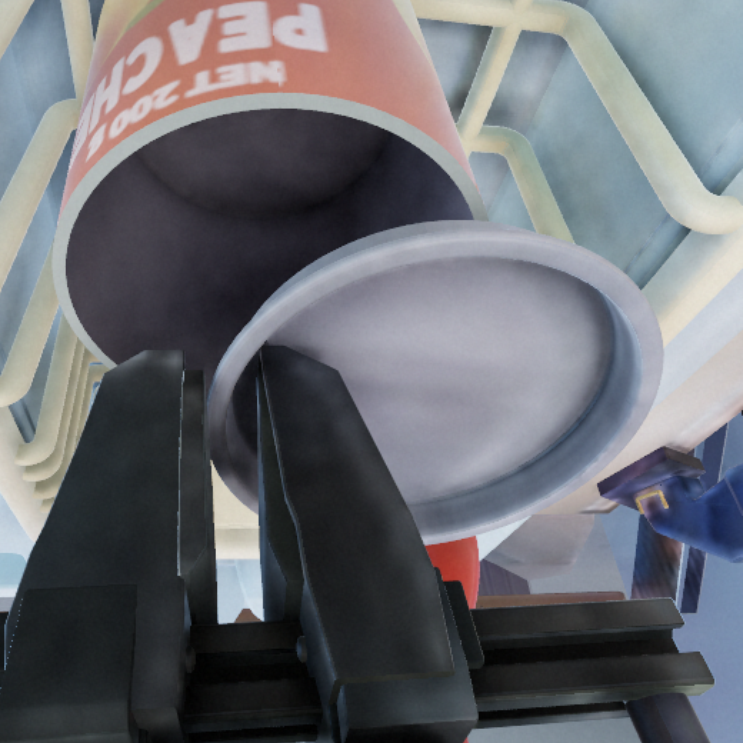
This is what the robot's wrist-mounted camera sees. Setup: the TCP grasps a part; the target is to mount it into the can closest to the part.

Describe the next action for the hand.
Swing the part's rear end 9.9° to the far side, pivoting on its leading end. Shift the part 19.2 mm left and 14.1 mm to the near side. Then guide it straight in.
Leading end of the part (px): (416, 391)
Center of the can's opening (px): (275, 299)
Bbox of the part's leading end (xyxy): [229, 220, 614, 499]
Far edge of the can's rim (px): (305, 407)
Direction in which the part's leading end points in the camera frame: [-0.05, -0.76, 0.65]
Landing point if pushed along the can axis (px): (405, 338)
